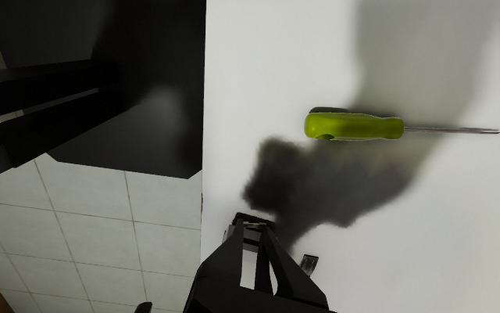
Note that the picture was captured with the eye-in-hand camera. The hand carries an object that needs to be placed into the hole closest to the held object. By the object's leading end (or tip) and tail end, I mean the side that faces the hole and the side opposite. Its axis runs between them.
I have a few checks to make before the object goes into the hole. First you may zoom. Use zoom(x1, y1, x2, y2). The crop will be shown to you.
zoom(200, 180, 300, 280)
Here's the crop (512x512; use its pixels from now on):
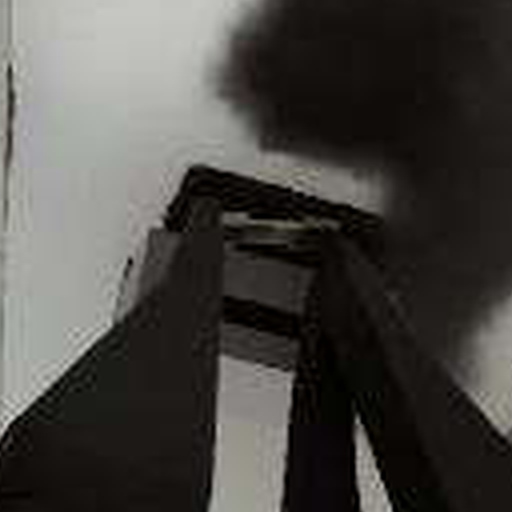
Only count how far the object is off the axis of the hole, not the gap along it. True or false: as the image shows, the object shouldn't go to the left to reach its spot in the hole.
True
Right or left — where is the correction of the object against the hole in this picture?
Right
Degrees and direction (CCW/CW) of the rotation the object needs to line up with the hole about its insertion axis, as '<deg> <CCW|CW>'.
12 CW
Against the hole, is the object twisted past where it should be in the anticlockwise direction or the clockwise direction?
anticlockwise
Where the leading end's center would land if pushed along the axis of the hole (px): (228, 290)
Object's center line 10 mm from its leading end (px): (277, 223)
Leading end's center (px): (259, 243)
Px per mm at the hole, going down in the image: 5.7
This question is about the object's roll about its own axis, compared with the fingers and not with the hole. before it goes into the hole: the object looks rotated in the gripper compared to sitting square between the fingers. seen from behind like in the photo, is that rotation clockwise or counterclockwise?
counterclockwise
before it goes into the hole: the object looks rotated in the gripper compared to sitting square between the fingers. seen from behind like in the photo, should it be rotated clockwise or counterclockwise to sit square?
clockwise
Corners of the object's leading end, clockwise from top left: (198, 231), (319, 238), (320, 254), (198, 247)
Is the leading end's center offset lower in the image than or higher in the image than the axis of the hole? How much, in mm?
Higher, 3.8 mm
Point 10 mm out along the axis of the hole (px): (266, 293)
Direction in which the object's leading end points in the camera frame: [-0.27, 0.56, 0.78]
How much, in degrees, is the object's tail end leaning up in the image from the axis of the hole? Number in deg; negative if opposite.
-6
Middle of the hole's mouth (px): (250, 314)
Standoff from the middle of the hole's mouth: 20.8 mm
